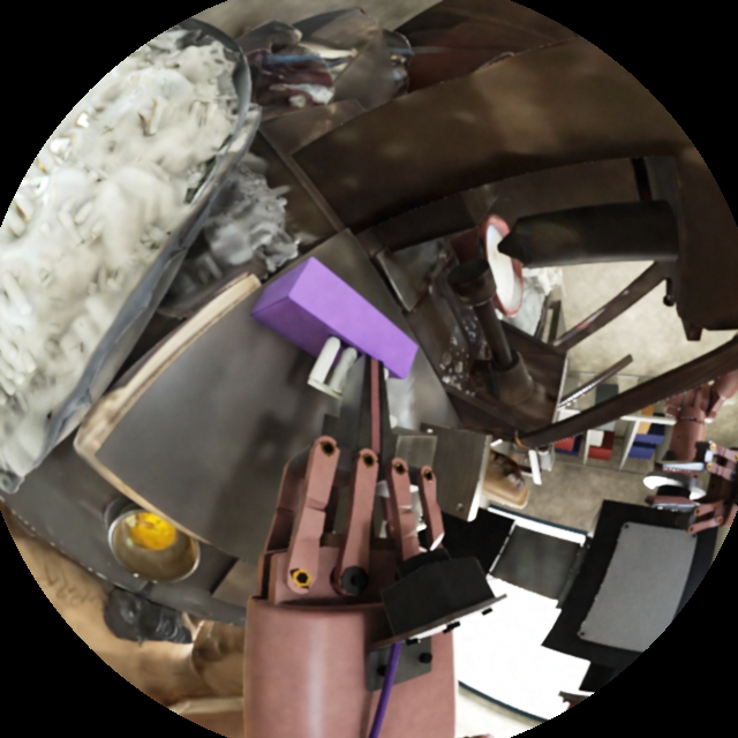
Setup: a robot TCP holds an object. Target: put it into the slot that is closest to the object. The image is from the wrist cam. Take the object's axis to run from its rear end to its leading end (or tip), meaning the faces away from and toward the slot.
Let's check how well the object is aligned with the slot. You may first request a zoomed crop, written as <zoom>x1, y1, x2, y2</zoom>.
<zoom>310, 310, 430, 430</zoom>
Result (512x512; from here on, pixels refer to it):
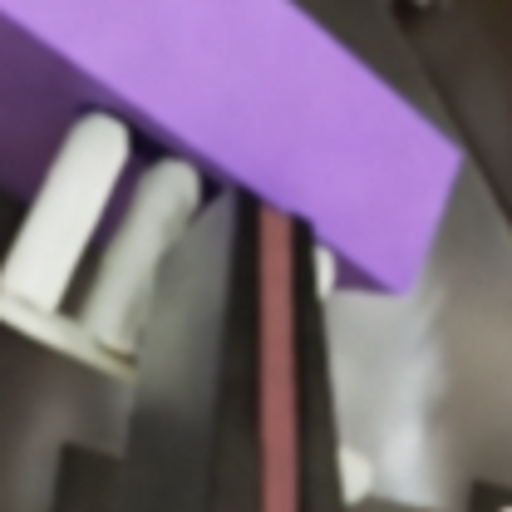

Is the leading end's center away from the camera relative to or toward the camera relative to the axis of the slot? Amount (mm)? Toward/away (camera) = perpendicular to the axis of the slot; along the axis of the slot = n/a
Unclear from this view: probably between 13.0 mm toward and 1.0 mm toward. A closer look or another angle would help.

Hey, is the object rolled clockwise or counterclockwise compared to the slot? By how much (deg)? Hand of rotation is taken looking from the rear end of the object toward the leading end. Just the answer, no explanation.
counterclockwise, 10.9 deg

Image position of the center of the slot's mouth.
(201, 186)

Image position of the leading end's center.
(214, 189)

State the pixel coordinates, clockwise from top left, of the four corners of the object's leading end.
(76, 115), (95, 107), (343, 260), (317, 261)

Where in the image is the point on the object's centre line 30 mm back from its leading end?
(132, 372)

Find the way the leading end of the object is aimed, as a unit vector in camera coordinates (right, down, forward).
[0.38, -0.89, 0.26]

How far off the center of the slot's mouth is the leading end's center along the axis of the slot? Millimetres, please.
0.7 mm

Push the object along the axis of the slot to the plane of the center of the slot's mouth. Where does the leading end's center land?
(216, 185)

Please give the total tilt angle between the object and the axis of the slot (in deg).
0.6 deg
